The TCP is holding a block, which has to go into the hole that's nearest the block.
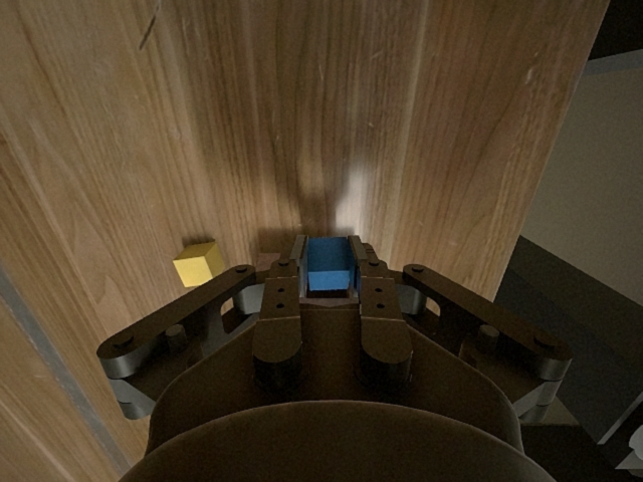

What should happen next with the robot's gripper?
Tilt the block's back end 5 degrees to the far side, pivoting on its leading end. Twist it 2 degrees clockwise, as seen from its back end. Move the block 3.1 mm to the near side. Then guide it straight in.
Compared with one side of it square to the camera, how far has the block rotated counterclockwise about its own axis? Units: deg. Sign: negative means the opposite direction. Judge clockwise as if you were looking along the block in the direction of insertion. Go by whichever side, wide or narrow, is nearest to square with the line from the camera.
+4
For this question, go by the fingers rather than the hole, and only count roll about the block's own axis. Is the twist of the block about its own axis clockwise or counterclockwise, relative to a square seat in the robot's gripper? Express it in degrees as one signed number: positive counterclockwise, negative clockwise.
+3
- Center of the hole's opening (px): (326, 279)
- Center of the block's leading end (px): (327, 273)
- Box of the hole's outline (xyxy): [304, 262, 349, 298]
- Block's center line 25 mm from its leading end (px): (328, 253)
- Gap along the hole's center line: 3.0 mm
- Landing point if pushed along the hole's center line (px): (327, 275)
